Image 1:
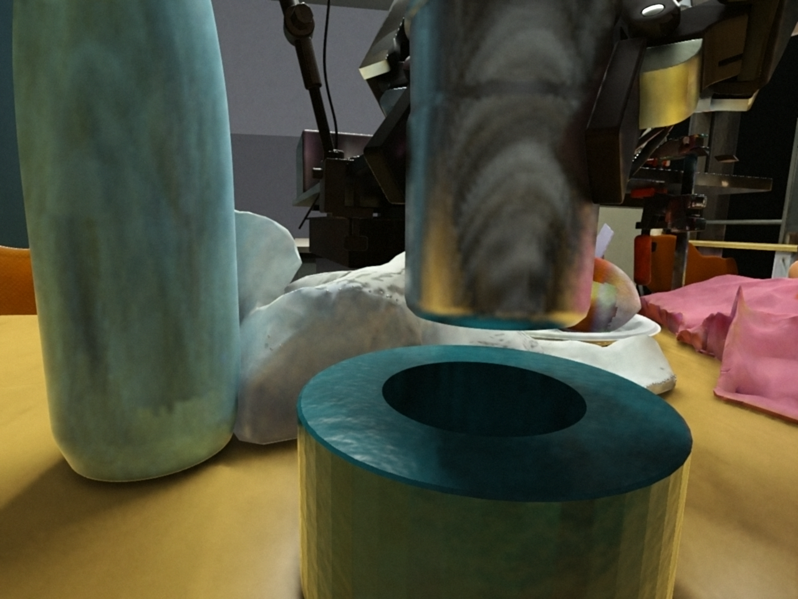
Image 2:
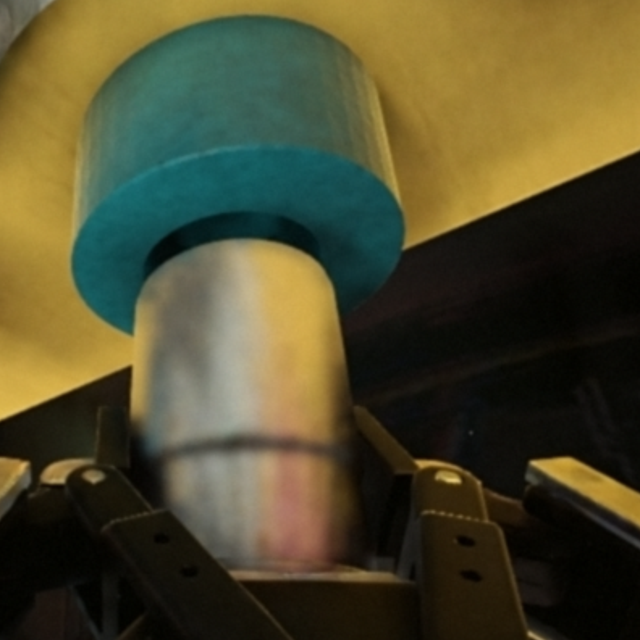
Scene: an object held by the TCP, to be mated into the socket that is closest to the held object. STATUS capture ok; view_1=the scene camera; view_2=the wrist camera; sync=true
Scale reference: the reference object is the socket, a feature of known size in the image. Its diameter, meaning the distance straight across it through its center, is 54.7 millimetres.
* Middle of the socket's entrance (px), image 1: (480, 391)
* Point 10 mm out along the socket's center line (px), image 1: (482, 356)
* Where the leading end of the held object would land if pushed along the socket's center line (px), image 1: (489, 375)
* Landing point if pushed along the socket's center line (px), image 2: (227, 244)
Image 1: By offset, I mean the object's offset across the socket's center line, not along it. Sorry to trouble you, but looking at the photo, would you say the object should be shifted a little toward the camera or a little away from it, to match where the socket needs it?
toward
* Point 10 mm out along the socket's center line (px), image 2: (232, 299)
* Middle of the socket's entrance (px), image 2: (230, 272)
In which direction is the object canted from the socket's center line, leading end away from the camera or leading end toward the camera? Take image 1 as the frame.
Toward
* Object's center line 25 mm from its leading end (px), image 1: (496, 233)
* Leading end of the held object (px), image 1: (492, 318)
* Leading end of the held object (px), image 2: (231, 295)
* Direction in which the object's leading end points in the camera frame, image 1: [-0.03, 0.99, 0.11]
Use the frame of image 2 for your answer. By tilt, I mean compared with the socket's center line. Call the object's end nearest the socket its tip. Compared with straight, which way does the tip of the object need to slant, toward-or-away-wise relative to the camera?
Toward the camera
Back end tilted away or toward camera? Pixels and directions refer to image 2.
toward
